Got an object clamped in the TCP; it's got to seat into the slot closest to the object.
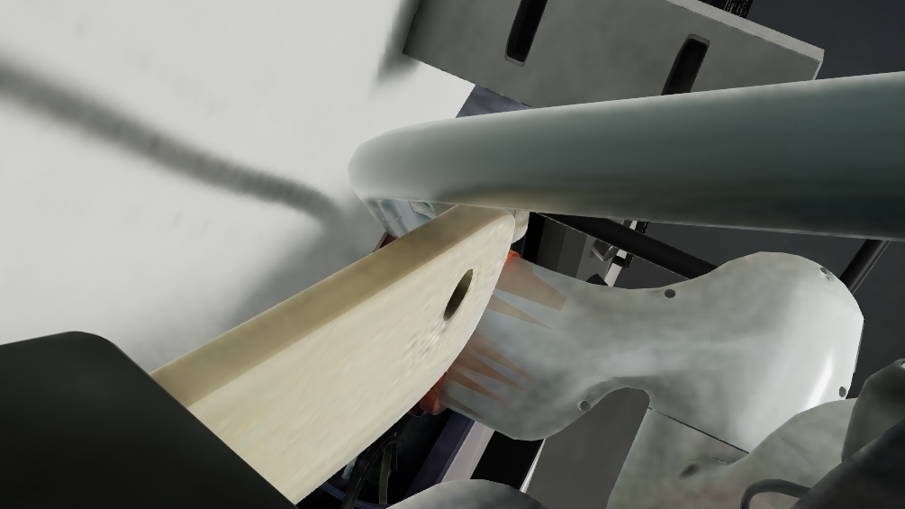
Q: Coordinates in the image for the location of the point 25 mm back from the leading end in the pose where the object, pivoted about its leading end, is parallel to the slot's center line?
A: (421, 331)

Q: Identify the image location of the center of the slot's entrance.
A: (680, 81)

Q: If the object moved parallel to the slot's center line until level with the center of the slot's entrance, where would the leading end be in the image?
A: (682, 72)

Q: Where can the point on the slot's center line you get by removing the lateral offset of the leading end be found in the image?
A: (477, 290)

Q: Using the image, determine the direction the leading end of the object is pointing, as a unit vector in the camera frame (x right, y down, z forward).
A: [0.35, -0.20, 0.91]

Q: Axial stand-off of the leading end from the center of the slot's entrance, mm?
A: Hard to tell when looking along the axis: probably 216 to 255 mm. A side view would help.

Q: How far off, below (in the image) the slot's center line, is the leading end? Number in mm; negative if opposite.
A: -3

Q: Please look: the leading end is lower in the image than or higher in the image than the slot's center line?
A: Higher

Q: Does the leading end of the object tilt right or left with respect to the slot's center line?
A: Right

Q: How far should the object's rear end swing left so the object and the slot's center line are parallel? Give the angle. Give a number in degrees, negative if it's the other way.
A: -5

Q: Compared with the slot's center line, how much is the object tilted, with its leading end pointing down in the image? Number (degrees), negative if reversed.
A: 2

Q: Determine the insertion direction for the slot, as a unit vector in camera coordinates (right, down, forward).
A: [0.27, -0.24, 0.93]

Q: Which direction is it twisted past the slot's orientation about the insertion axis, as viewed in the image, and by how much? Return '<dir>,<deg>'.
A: clockwise,2

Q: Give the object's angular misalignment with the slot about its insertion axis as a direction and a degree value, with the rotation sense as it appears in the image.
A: clockwise 2 deg
